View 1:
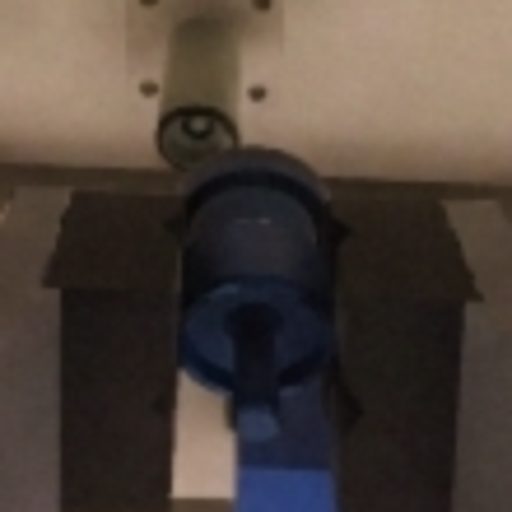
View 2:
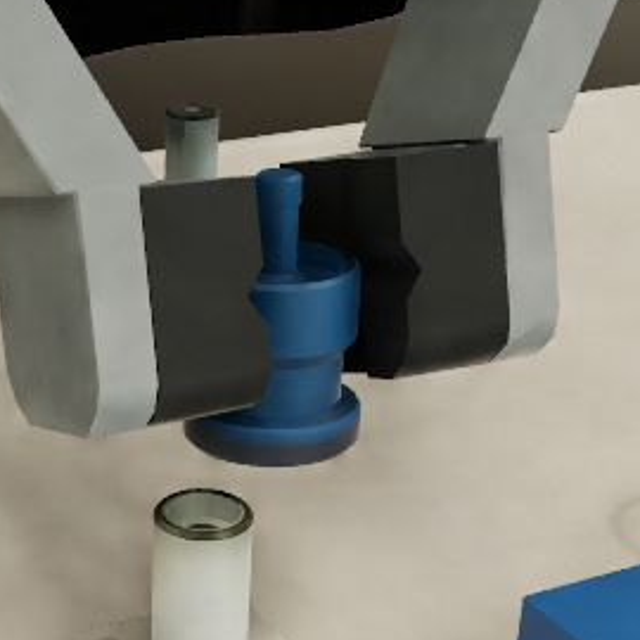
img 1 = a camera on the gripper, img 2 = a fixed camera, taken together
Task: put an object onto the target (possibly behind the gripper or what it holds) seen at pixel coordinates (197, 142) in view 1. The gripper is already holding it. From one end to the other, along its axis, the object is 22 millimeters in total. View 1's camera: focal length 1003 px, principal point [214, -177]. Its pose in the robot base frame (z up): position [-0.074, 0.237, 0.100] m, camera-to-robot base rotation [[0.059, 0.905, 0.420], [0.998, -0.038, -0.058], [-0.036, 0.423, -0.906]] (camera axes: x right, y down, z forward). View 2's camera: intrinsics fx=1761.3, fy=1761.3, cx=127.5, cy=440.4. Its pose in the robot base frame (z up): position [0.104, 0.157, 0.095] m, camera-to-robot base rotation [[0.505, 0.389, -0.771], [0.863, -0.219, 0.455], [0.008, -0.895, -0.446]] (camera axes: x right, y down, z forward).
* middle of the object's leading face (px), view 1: [251, 205]
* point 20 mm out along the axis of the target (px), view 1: [184, 320]
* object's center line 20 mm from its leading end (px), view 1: [256, 399]
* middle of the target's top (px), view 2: [203, 510]
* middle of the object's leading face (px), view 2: [270, 434]
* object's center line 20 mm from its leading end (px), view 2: [276, 198]
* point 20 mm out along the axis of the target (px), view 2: [210, 286]
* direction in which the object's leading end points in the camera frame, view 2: [0.01, 0.92, 0.38]
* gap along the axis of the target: 7 mm
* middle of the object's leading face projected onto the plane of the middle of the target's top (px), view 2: [267, 504]
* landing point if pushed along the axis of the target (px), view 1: [251, 155]

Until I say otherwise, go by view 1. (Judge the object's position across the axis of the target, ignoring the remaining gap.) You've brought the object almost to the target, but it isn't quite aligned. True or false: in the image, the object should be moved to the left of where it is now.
True

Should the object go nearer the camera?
Yes

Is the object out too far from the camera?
Yes

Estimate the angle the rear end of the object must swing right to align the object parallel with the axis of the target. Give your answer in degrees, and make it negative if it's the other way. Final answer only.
-0.9

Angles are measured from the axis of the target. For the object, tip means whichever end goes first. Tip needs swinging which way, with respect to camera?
Toward the camera.

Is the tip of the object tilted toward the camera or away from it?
away

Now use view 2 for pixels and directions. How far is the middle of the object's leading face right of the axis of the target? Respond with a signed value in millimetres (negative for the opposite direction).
5
